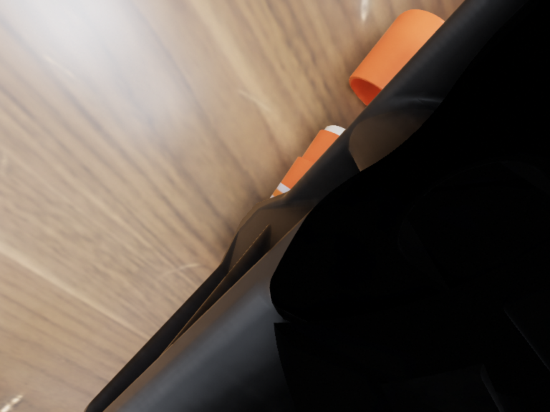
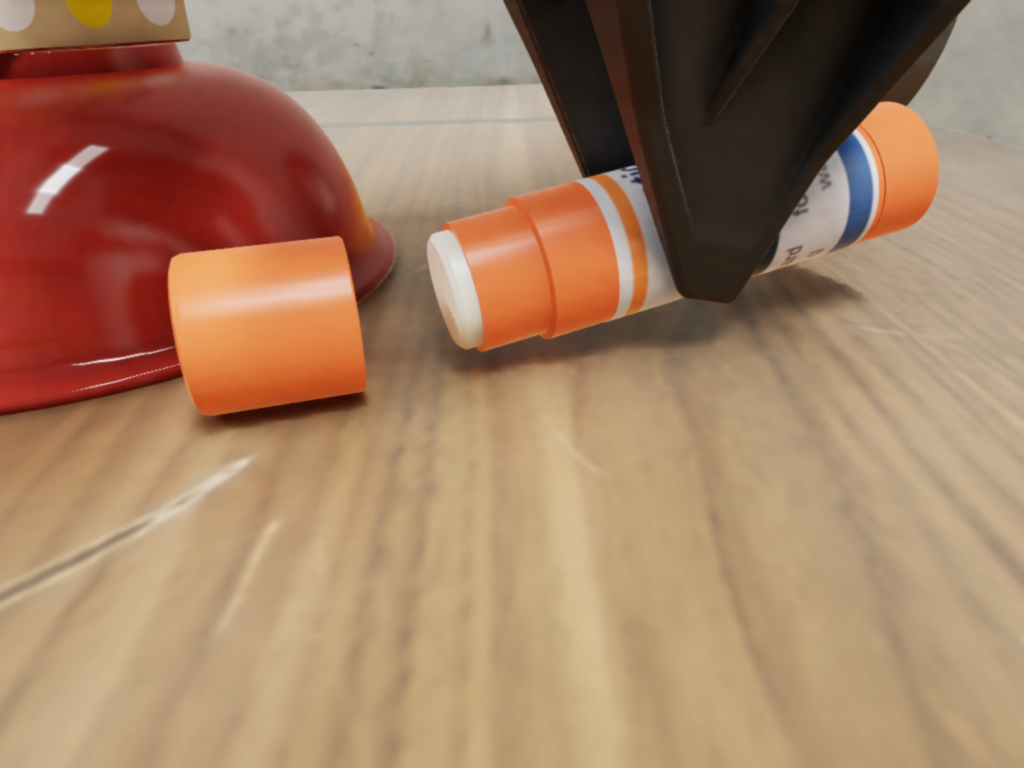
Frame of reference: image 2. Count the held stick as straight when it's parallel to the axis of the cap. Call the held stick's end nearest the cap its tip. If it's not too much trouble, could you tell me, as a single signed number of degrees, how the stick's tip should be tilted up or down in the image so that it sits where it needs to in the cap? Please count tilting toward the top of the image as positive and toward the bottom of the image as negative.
+8°
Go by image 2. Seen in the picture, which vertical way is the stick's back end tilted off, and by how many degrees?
Up, 8°
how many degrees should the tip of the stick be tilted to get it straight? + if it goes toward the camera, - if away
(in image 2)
+2°
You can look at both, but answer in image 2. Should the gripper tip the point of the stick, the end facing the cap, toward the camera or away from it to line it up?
Toward the camera
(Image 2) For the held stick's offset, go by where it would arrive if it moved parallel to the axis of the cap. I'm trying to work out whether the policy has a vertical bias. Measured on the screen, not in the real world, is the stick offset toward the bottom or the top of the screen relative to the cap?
Top
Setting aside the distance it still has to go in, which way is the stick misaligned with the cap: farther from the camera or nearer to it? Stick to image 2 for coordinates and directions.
Farther
